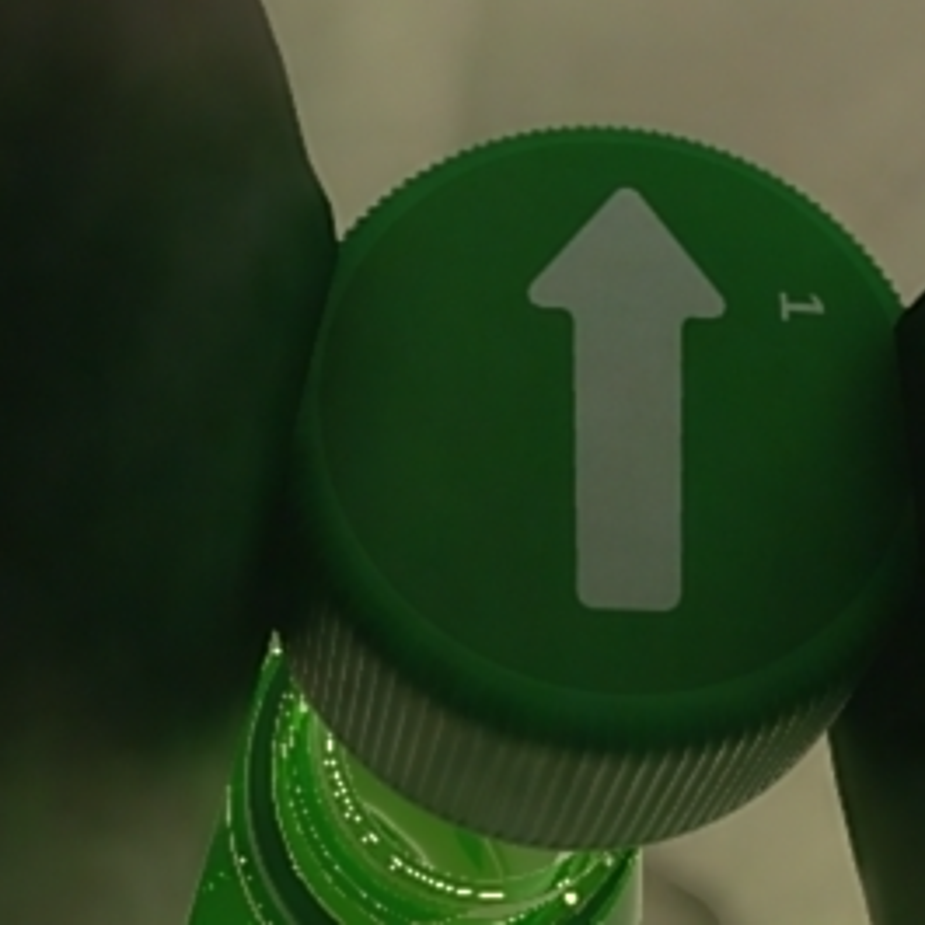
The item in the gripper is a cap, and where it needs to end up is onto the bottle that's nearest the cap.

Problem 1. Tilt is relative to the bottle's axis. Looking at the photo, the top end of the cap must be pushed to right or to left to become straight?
right
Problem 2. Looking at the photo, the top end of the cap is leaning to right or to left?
left
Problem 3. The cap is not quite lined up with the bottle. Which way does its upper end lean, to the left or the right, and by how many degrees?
To the left, 7.3°
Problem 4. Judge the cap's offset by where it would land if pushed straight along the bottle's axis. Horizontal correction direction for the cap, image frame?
right
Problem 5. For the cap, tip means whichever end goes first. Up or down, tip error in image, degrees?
Down 2.7°
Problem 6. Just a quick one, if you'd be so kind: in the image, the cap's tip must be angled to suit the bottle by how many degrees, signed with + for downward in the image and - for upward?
-2.7°
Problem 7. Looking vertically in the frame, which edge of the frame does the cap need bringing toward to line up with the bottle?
The top edge
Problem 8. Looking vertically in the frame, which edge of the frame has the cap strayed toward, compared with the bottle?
The bottom edge
